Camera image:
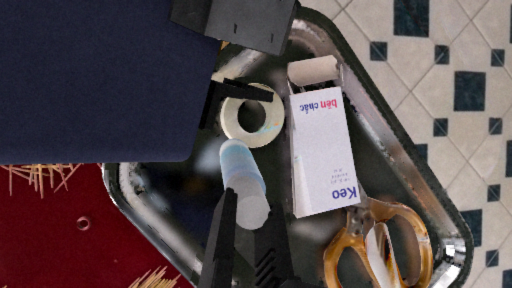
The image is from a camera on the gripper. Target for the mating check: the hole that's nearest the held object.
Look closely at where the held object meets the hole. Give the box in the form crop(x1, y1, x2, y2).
crop(130, 90, 320, 280)
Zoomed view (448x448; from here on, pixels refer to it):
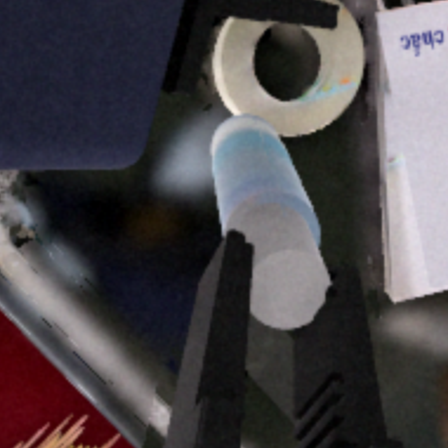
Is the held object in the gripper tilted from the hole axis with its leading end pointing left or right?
right
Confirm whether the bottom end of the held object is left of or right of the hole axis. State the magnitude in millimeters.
left, 18 mm
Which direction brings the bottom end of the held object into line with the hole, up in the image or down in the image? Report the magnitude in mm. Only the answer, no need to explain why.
up, 27 mm
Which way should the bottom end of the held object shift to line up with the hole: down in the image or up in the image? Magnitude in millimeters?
up, 27 mm
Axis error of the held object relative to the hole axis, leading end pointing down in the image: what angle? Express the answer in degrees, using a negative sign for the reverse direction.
-13
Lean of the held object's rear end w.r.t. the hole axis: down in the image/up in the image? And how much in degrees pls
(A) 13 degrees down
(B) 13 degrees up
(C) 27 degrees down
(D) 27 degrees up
A
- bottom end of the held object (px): (245, 147)
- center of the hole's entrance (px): (294, 60)
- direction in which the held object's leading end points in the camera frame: [-0.16, -0.28, 0.94]
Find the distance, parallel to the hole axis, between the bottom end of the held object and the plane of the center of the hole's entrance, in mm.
Unclear when looking along the axis: roughly 2 to 26 mm. A look from the side would help.
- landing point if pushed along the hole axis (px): (240, 145)
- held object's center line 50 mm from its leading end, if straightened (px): (284, 165)
